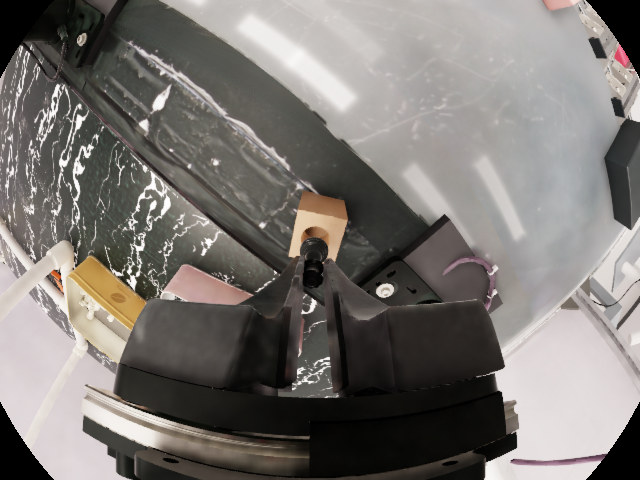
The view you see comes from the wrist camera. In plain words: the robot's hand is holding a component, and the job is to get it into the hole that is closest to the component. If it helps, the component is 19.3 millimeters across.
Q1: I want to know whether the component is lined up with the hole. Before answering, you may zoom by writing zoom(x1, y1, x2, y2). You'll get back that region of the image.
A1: zoom(270, 200, 390, 320)
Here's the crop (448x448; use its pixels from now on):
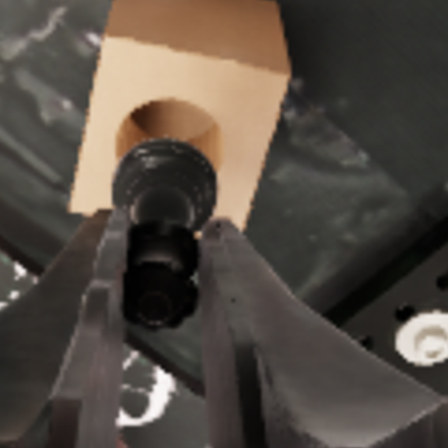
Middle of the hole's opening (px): (169, 148)
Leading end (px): (165, 185)
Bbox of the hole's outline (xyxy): [114, 98, 224, 195]
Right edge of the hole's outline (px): (224, 152)
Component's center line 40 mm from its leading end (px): (154, 310)
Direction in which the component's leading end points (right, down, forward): [0.02, -0.41, 0.91]
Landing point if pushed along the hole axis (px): (171, 114)
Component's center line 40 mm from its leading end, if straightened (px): (153, 326)
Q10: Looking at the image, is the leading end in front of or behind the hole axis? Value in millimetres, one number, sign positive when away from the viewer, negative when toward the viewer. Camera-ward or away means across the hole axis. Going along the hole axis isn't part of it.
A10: -8
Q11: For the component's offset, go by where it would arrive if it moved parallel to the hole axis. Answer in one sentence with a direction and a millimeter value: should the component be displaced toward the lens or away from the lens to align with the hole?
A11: It should be displaced 8 mm away from the lens.
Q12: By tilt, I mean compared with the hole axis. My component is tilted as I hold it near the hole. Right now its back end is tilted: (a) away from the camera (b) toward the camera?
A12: b
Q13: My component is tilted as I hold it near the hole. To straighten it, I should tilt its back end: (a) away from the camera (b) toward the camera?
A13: a
